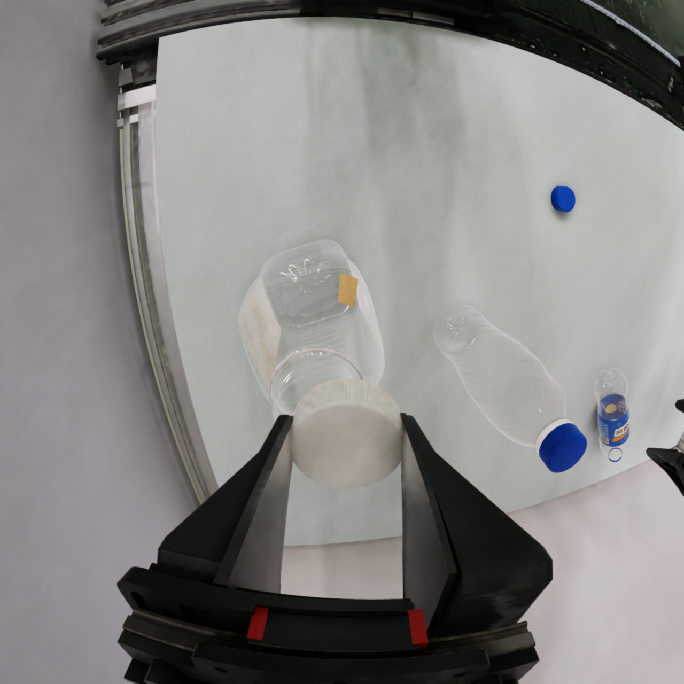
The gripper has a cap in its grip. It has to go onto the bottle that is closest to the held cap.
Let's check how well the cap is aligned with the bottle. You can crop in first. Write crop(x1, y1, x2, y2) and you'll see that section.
crop(200, 300, 450, 550)
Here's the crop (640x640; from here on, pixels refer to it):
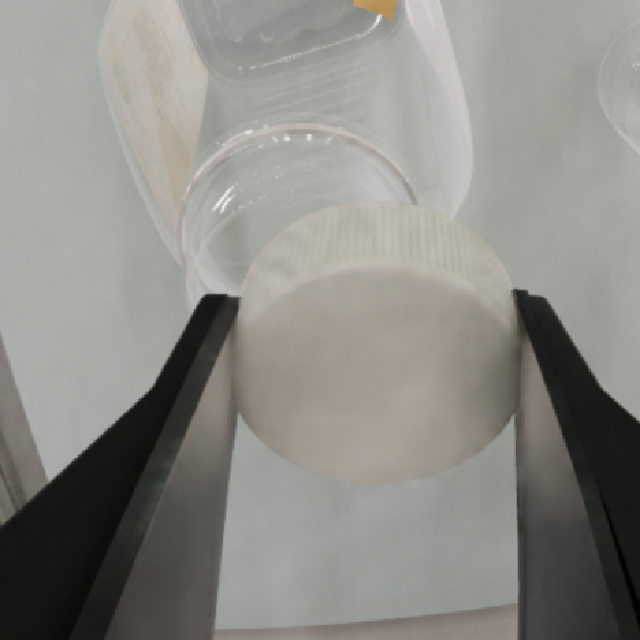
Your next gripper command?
Swing the cap's back end 7° right, pivoting on its leading end. Move the cap 10.8 mm left and 3.1 mm towards the camera. Then guide it straight on.
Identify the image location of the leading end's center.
(377, 320)
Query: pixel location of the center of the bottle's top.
(303, 292)
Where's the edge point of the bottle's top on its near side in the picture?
(287, 189)
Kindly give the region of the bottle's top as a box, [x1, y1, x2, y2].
[188, 190, 421, 378]
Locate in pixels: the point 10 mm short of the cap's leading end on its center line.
(376, 361)
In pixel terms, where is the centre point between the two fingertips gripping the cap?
(376, 374)
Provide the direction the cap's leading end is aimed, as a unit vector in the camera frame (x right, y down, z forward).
[0.02, -0.38, 0.92]
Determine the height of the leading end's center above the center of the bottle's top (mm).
5.7
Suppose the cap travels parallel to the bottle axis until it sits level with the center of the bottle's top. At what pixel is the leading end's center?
(373, 299)
